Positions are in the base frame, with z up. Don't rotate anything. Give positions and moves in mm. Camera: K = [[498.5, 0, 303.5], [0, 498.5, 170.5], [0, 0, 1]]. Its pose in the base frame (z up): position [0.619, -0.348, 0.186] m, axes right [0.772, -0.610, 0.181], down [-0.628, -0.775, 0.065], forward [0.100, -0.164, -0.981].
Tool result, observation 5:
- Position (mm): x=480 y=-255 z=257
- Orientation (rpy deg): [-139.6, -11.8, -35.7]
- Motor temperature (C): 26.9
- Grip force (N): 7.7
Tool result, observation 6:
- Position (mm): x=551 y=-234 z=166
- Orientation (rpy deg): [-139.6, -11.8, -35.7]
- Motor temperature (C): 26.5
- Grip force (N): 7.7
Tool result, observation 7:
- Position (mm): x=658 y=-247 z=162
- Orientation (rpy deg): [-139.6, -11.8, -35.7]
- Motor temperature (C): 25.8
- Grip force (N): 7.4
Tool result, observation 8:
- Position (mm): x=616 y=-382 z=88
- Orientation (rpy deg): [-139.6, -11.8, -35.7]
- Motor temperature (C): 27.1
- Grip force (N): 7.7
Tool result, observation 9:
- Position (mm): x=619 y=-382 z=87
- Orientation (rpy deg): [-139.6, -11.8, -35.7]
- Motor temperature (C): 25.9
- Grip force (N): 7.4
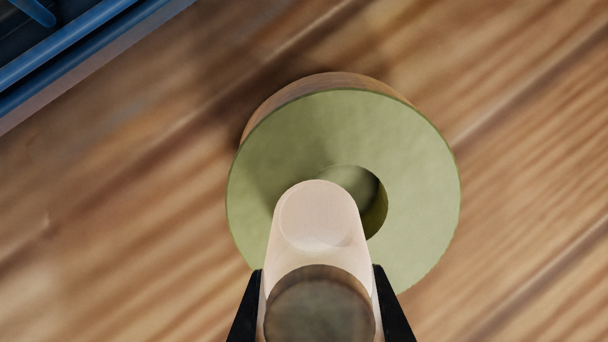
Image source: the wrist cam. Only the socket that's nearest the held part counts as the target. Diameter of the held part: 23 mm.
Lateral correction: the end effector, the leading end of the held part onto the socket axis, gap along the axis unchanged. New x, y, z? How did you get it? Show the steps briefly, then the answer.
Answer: Now at x=619 y=-382 z=87
Move by x=7 y=-3 z=2
x: 619 + 7 = 626
y: -382 - 3 = -385
z: 87 + 2 = 89
=> x=626 y=-385 z=89
